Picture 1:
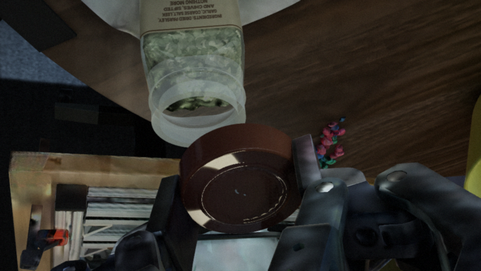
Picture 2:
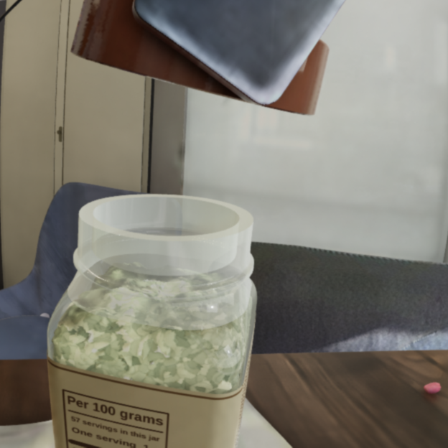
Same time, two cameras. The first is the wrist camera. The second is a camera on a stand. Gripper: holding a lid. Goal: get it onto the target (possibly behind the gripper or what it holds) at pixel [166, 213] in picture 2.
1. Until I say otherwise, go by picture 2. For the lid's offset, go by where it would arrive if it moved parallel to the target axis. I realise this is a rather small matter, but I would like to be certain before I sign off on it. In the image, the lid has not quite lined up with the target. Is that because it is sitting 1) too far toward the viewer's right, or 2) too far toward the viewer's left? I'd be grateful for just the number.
1
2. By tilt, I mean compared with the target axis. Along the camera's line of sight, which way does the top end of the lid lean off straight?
Toward the camera
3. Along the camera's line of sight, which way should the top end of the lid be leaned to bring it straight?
Away from the camera
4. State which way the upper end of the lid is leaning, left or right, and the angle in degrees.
Right, 12 degrees
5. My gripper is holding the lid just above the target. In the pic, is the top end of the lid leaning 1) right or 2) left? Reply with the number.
1
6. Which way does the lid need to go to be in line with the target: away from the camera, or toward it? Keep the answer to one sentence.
It needs to go away from the camera.
